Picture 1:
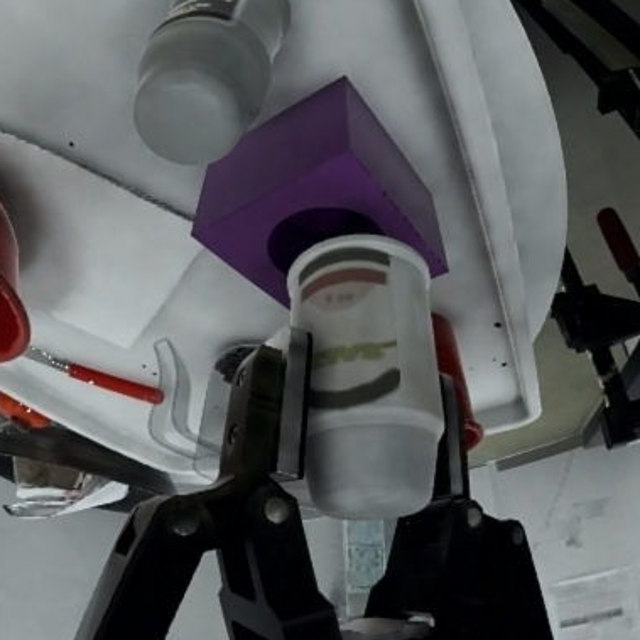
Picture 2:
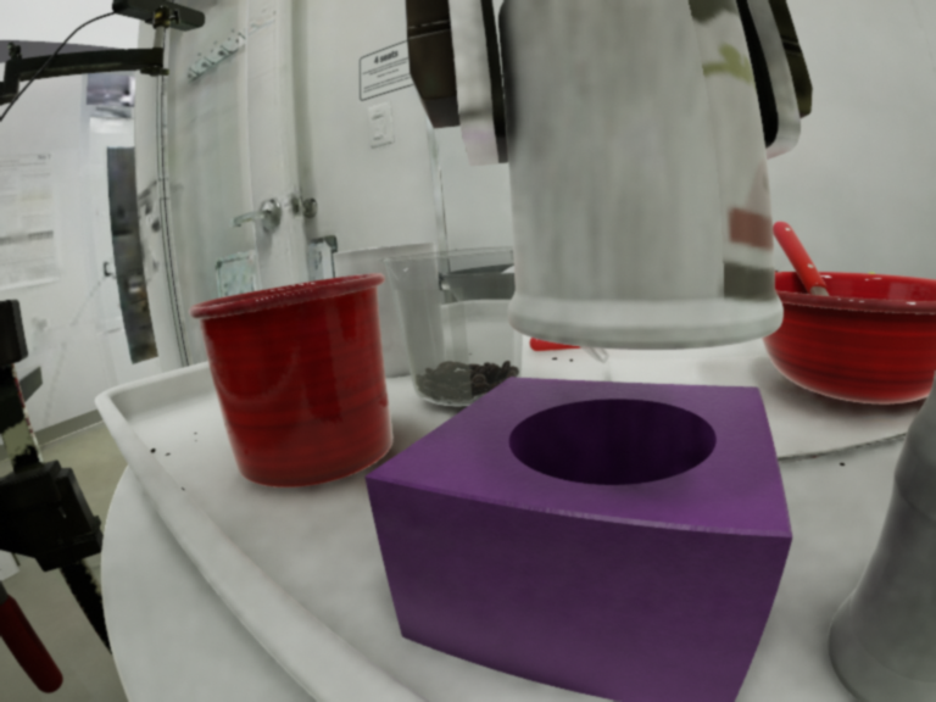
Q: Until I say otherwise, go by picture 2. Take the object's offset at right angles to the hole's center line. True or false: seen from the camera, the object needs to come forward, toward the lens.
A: False
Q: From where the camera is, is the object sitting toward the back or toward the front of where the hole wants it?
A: front
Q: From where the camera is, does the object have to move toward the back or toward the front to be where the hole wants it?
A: back
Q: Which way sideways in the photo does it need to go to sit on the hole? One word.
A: left
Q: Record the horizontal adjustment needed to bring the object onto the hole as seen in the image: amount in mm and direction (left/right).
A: 6.3 mm left
